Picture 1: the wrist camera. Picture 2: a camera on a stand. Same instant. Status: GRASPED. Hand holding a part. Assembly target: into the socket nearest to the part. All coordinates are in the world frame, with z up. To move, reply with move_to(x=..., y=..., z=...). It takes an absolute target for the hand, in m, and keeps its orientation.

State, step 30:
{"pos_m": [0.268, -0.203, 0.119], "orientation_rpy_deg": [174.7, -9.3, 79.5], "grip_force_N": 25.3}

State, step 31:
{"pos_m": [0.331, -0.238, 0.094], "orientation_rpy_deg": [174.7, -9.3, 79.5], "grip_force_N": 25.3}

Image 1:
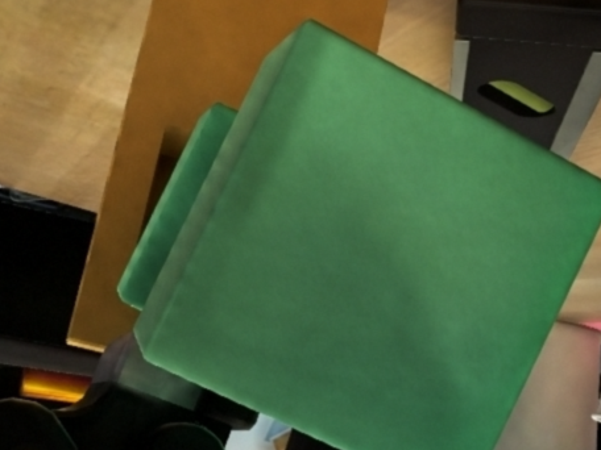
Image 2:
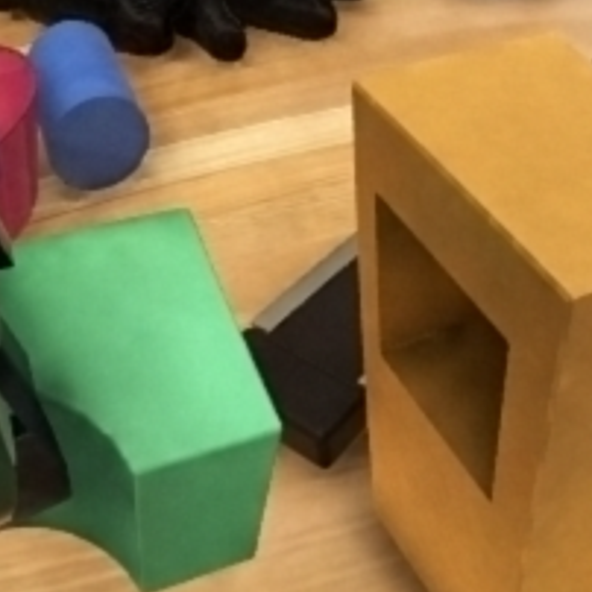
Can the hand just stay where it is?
move_to(x=0.331, y=-0.238, z=0.094)
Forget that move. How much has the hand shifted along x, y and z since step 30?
[0.063, -0.035, -0.025]
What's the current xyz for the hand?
[0.331, -0.238, 0.094]
